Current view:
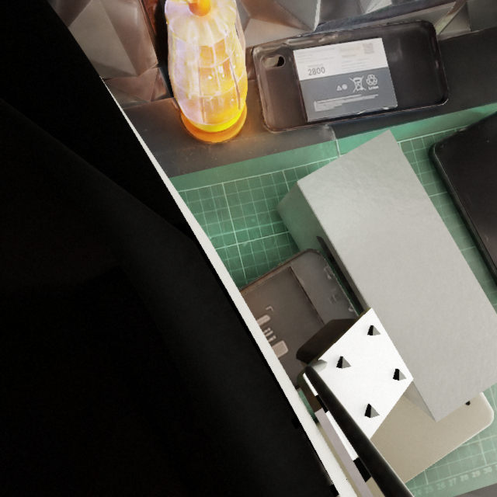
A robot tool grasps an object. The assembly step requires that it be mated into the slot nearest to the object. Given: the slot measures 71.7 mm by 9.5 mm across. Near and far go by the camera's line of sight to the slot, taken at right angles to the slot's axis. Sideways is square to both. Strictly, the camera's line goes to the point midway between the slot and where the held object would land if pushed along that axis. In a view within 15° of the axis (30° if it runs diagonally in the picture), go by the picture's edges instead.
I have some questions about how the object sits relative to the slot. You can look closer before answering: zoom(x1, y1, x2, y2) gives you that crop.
zoom(220, 200, 390, 370)
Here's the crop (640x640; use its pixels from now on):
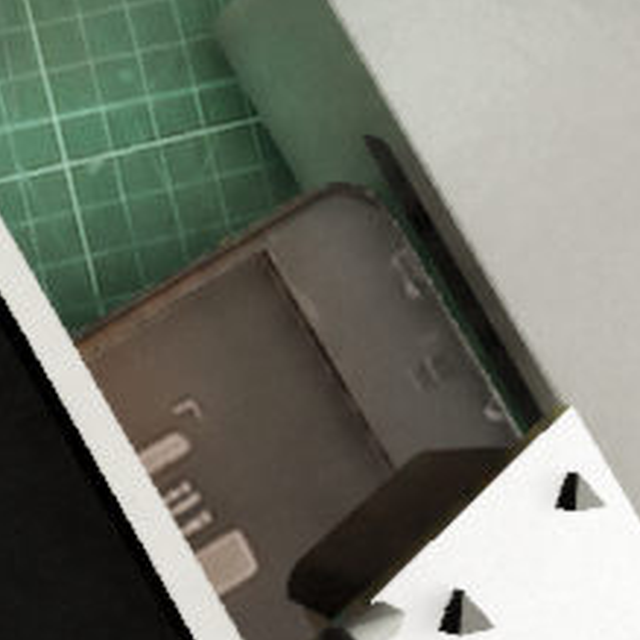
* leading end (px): (472, 347)
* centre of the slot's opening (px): (486, 335)
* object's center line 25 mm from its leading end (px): (339, 430)
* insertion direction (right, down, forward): [0.86, -0.50, 0.07]
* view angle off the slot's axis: 73°
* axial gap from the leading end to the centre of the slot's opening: 1 mm
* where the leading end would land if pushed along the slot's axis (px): (479, 342)
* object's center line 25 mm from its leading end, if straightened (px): (338, 428)
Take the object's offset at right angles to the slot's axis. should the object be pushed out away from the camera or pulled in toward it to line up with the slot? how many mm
pulled in toward the camera, 5 mm
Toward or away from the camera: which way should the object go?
Toward the camera
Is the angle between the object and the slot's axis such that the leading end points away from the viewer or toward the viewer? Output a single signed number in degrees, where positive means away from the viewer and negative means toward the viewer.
0
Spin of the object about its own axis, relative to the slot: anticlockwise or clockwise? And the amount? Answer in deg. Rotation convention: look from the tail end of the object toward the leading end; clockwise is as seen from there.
anticlockwise, 1°
